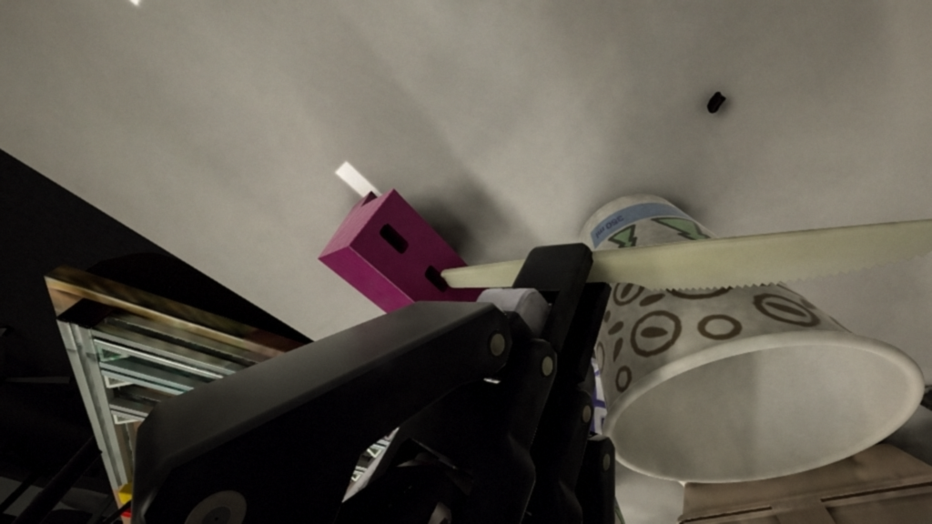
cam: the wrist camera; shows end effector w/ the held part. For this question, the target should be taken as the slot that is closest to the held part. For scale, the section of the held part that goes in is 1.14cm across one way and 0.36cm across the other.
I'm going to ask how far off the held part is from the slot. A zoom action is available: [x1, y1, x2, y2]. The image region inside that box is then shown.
[400, 220, 520, 340]
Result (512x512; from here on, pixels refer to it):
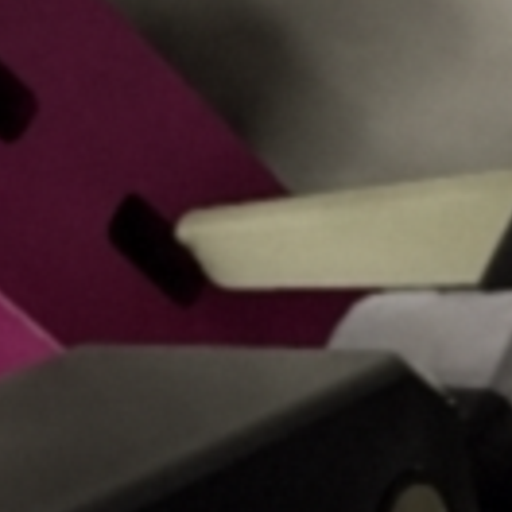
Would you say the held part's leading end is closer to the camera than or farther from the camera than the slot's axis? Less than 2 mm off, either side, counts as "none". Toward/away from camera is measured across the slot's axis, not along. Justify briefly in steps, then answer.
Leading end at (198, 250), slot at (159, 251)
Gap along the axis ≈ 0.3 mm
Pushed straight in, it lands at (196, 250)
Its miss has a component of 36.7 px farther from the camera
Scale that way ≈ 6.78 px/mm
Offset = 36.7 / 6.78 = 5.4 mm
So: Farther
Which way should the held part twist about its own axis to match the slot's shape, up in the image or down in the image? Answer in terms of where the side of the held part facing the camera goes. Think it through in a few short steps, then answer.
Across its leading end, its midline runs from (174, 220) to (222, 279)
Matched to the slot, that would run from (172, 223) to (224, 276)
So it's rolled about 5° up in the image
So: Down
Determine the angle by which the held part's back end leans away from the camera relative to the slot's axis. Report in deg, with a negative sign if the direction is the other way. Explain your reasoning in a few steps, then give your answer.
Leading end at (198, 250)
30 mm back along its center line: (393, 237)
If it were straight, that would be at (389, 218)
The difference has a component of 0.5 px farther from the camera
At about 6.68 px/mm, that's 0.5 / 6.68 = 0.1 mm
Its back end leans asin(0.1 / 30) = 0° that way
So: 0
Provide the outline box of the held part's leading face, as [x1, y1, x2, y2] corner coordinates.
[169, 214, 226, 285]
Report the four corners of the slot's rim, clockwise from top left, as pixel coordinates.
(130, 185), (214, 267), (188, 316), (101, 234)
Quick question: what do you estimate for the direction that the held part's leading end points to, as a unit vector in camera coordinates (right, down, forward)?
[-0.69, 0.08, 0.72]
